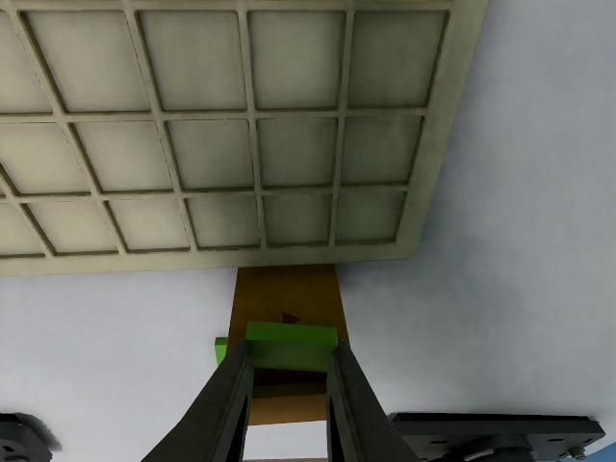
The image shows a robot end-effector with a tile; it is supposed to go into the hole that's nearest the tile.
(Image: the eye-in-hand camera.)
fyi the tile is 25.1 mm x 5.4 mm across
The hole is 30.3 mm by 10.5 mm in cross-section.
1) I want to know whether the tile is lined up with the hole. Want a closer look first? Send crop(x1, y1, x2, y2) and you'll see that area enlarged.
crop(160, 230, 350, 420)
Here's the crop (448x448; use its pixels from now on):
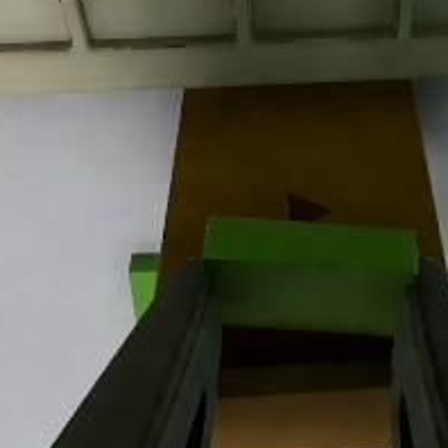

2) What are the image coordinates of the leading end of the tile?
(308, 311)

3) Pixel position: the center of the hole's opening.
(304, 327)

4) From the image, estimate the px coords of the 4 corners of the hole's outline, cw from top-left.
(204, 300), (402, 288), (411, 356), (197, 370)

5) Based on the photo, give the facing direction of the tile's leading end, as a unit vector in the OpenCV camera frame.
[-0.06, 0.63, 0.77]

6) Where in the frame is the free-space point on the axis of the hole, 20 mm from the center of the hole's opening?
(299, 247)

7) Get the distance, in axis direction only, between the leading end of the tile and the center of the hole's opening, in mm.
4.5

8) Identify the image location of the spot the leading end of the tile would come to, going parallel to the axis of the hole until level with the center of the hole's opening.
(309, 328)

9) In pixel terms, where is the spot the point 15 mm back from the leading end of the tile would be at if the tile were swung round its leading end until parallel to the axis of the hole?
(304, 250)

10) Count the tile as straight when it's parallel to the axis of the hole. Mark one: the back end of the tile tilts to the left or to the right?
right

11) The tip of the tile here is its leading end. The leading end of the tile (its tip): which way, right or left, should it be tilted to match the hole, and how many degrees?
Right, 2°

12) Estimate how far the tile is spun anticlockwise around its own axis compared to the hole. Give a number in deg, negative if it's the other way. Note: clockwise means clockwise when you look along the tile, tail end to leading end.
-6

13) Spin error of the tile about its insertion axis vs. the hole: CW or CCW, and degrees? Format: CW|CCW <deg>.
CW 6

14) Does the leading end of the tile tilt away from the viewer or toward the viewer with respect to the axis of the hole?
Away

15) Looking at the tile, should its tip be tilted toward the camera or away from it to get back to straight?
toward
